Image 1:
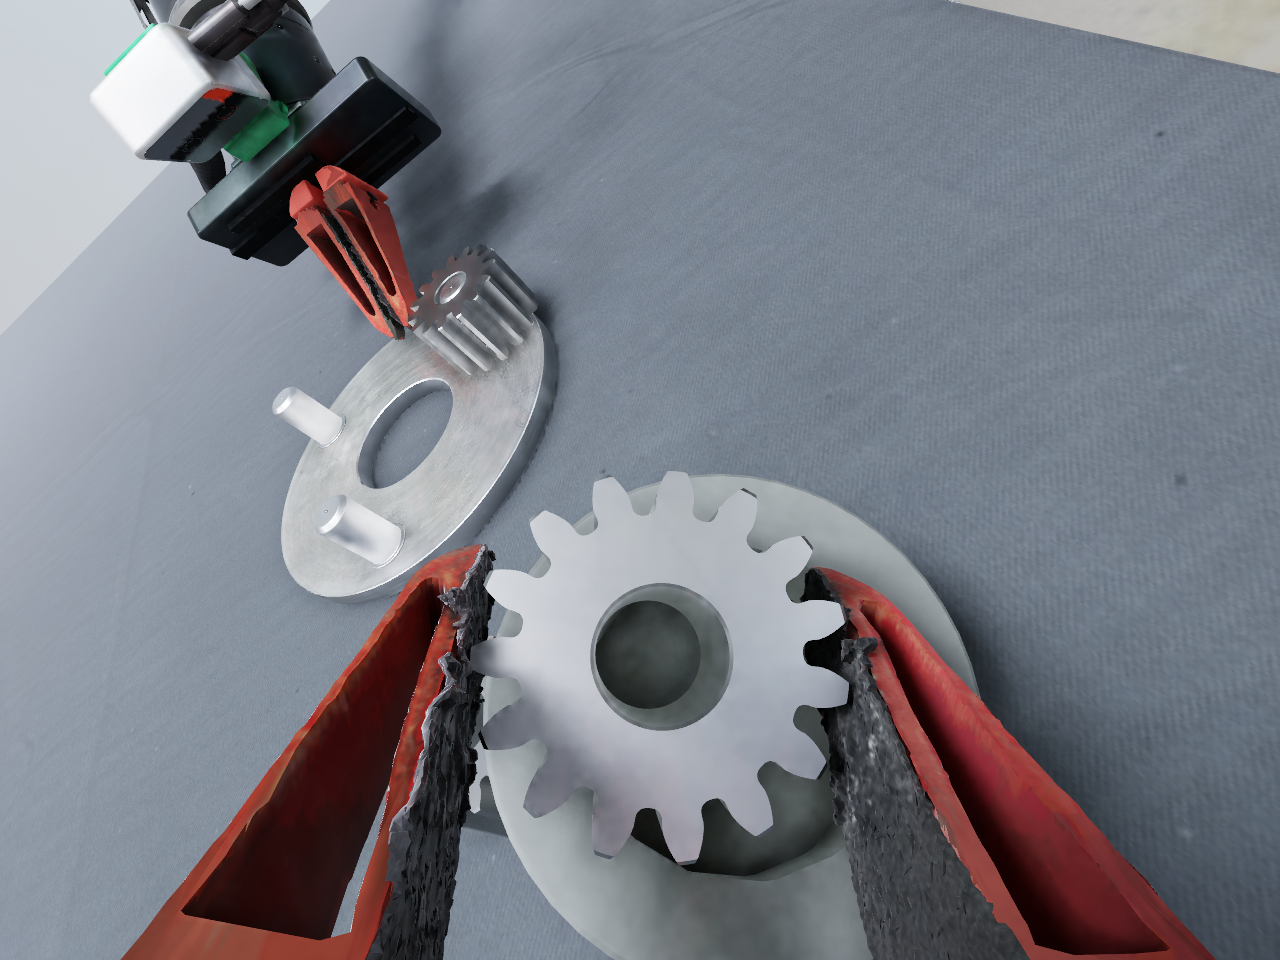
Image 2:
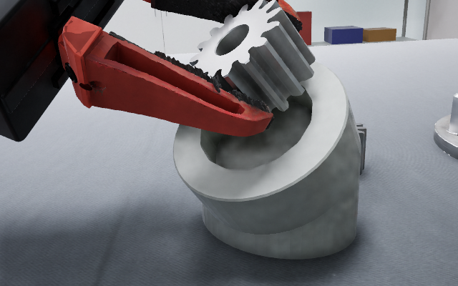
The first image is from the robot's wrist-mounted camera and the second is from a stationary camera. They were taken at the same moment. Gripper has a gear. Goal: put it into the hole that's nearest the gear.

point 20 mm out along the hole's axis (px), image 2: (234, 84)
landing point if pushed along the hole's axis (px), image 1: (645, 662)
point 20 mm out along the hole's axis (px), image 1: (763, 668)
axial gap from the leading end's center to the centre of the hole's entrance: 6 mm
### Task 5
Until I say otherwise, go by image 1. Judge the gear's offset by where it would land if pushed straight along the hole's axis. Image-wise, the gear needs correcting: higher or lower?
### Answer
Lower
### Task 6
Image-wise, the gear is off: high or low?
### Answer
High
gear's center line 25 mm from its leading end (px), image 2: (231, 40)
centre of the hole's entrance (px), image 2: (253, 120)
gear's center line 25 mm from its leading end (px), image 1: (662, 655)
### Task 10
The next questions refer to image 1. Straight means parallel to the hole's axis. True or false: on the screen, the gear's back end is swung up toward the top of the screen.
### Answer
False
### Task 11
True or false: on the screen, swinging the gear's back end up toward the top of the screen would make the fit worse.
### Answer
False
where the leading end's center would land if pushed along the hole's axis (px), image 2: (272, 94)
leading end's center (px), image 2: (268, 85)
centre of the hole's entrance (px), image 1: (736, 696)
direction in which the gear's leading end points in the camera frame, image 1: [-0.05, 0.22, 0.97]
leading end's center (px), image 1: (647, 653)
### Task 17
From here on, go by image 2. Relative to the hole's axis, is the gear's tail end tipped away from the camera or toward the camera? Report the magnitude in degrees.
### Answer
away, 7.1°
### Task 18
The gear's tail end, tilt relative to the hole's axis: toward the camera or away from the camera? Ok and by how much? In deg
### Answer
away, 7.1°
